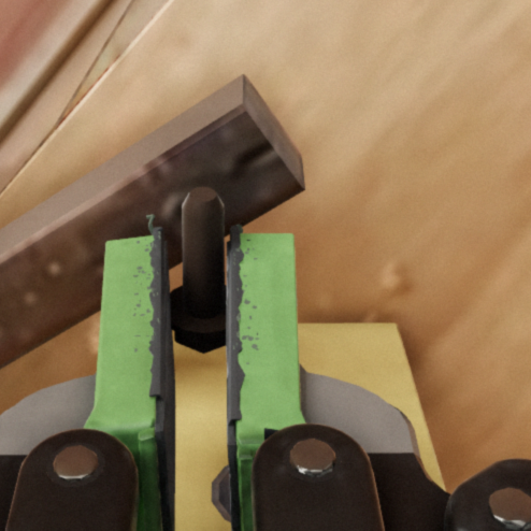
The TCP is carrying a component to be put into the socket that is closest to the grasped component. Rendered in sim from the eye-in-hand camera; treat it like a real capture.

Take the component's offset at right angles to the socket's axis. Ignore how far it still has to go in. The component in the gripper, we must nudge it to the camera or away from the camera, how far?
To the camera, 1.7 mm.
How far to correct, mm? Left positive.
-9.8 mm
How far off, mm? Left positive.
9.8 mm
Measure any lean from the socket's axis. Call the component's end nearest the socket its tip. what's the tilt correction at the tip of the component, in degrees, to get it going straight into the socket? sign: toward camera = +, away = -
+11°
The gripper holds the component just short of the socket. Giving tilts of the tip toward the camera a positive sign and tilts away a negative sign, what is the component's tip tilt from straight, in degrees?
-11°
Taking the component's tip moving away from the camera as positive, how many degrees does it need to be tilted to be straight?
-11°
